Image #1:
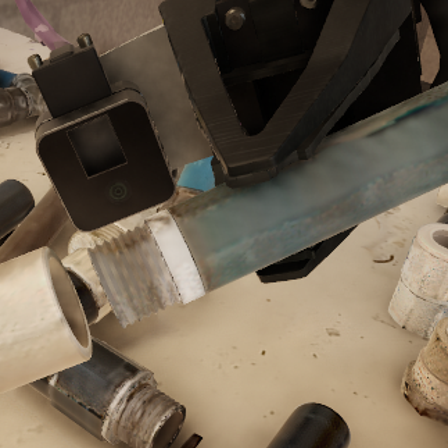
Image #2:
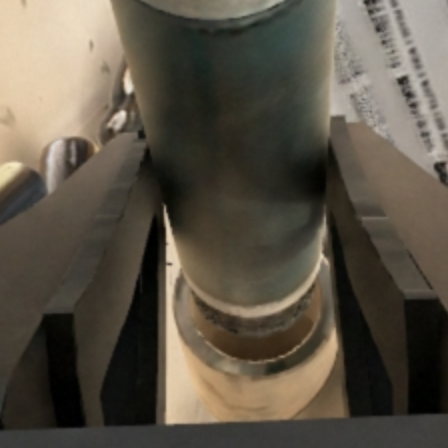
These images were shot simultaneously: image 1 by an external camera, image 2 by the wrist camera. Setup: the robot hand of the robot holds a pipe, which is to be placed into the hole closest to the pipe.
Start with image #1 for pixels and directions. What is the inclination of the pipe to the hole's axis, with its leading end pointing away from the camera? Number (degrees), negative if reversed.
-4
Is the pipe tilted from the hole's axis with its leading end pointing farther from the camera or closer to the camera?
Closer
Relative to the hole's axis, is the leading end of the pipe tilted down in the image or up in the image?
Down
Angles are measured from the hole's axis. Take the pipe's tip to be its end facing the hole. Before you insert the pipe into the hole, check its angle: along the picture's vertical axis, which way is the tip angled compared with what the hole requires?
Down
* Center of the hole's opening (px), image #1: (69, 302)
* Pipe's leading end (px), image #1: (105, 288)
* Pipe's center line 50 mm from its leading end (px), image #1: (305, 197)
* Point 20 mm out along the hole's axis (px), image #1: (151, 270)
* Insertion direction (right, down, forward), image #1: [-0.93, 0.36, 0.04]
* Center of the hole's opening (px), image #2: (255, 297)
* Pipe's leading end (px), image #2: (252, 276)
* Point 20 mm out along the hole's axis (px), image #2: (249, 247)
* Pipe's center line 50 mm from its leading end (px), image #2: (240, 153)
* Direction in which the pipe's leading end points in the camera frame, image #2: [0.10, 0.44, 0.89]
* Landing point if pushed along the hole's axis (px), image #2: (255, 297)
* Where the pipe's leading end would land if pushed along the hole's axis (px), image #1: (69, 302)
